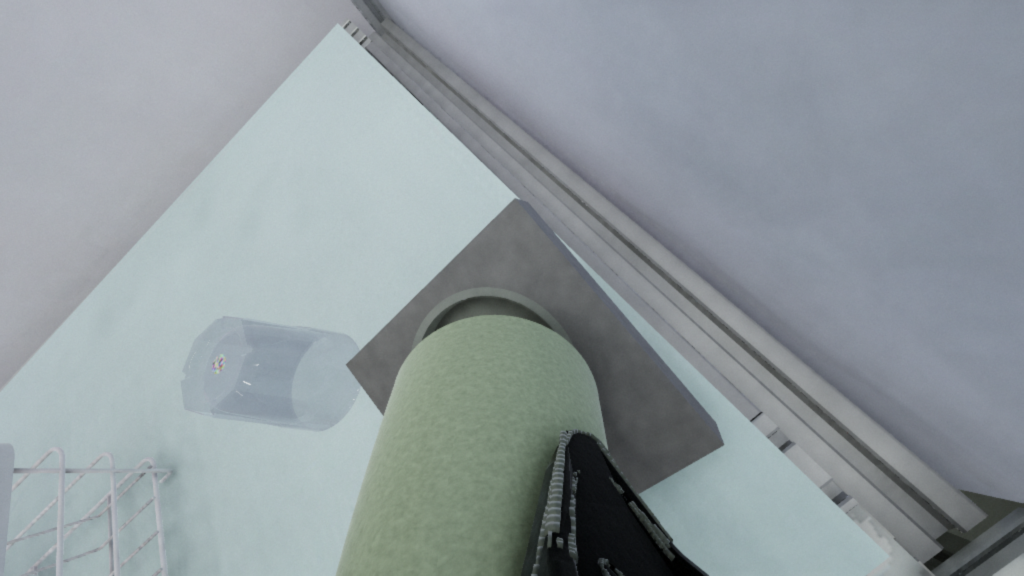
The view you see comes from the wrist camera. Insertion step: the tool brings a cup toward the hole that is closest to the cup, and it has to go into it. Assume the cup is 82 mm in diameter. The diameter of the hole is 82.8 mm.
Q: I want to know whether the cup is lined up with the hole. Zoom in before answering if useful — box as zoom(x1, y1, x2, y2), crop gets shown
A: zoom(360, 126, 810, 576)
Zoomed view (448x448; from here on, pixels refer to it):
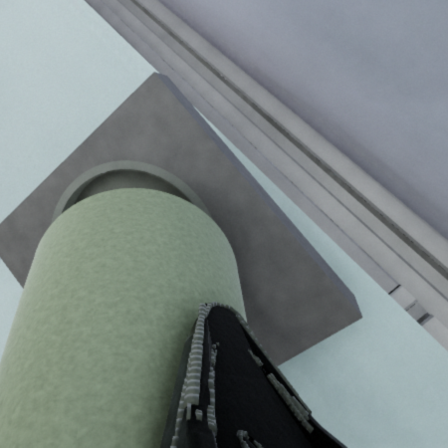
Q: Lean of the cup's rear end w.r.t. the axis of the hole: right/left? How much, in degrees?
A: right, 18°
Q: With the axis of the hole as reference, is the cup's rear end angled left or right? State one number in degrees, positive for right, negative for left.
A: 18
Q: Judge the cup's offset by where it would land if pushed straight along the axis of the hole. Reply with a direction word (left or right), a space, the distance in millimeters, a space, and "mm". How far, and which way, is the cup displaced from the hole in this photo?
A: right 15.9 mm
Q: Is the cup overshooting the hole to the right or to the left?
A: right
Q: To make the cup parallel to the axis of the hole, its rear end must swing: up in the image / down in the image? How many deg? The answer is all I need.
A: up, 9°
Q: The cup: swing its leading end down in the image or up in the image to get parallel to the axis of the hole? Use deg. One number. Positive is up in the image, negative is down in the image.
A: -9
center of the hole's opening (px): (129, 252)
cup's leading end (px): (135, 283)
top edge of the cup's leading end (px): (133, 187)
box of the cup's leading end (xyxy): [32, 187, 237, 367]
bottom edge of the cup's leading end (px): (136, 367)
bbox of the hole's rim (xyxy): [56, 169, 213, 332]
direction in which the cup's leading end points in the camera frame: [0.00, -0.28, 0.96]
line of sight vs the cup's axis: 34°
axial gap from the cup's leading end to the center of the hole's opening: 34.2 mm
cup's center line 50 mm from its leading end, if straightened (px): (71, 356)
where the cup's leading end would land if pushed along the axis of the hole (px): (160, 254)
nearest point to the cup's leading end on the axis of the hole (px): (98, 279)
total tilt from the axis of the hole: 21°
